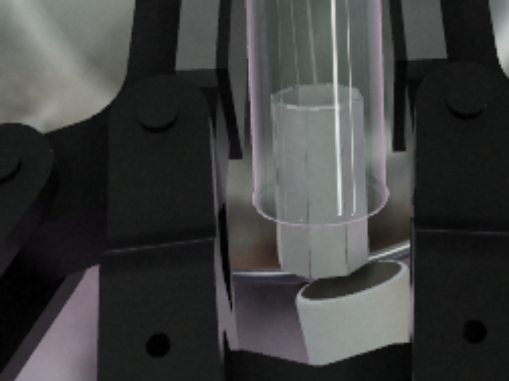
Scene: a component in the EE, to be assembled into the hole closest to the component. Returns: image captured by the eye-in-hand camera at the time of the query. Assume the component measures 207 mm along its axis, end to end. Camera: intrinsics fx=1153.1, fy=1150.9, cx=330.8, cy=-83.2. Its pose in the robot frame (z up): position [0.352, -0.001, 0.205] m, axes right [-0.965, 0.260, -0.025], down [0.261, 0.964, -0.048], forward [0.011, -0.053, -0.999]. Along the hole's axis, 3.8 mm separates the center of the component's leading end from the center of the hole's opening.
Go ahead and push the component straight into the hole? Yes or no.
No. Swing the component's back end 12 deg left and 12 deg to the far side, pivoting on its leading end. Move the component 3 mm right and 3 mm to the near side. Then slide it straight in.
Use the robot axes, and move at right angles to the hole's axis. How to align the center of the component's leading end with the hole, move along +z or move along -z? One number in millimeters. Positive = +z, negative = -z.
2
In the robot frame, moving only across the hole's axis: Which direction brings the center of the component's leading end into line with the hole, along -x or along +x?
-x
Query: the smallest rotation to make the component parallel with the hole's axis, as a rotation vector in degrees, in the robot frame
[11, 0, 13]
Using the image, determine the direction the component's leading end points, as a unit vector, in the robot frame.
[0.23, 0.96, -0.19]
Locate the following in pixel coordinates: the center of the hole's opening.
[351, 280]
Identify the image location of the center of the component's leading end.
[323, 258]
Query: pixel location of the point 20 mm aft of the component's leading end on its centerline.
[318, 134]
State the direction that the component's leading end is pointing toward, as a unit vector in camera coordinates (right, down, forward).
[0.04, 0.99, 0.14]
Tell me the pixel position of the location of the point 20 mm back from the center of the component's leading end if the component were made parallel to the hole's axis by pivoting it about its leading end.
[289, 133]
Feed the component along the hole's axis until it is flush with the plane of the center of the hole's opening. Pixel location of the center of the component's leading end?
[329, 282]
